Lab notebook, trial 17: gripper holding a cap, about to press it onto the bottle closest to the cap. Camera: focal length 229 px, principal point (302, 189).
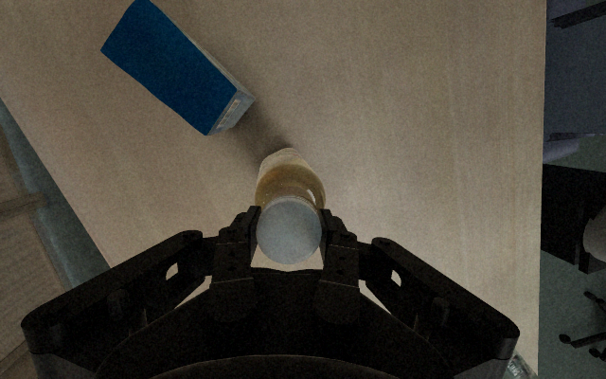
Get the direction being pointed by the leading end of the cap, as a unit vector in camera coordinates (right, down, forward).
[-0.05, -0.16, 0.99]
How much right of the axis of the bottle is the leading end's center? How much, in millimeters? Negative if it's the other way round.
-4
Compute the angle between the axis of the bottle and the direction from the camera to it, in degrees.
24°
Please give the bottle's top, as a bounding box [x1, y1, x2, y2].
[269, 195, 319, 241]
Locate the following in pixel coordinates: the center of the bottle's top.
(294, 219)
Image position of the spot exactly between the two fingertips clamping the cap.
(289, 223)
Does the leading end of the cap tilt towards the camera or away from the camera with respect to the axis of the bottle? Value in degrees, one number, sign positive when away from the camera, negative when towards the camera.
+7
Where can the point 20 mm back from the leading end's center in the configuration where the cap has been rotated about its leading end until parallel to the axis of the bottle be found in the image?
(291, 238)
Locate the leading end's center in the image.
(289, 224)
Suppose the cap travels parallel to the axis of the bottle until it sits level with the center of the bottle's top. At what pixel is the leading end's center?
(288, 221)
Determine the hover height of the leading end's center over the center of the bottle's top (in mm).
5 mm
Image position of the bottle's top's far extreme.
(298, 241)
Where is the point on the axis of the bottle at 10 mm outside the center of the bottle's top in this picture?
(295, 225)
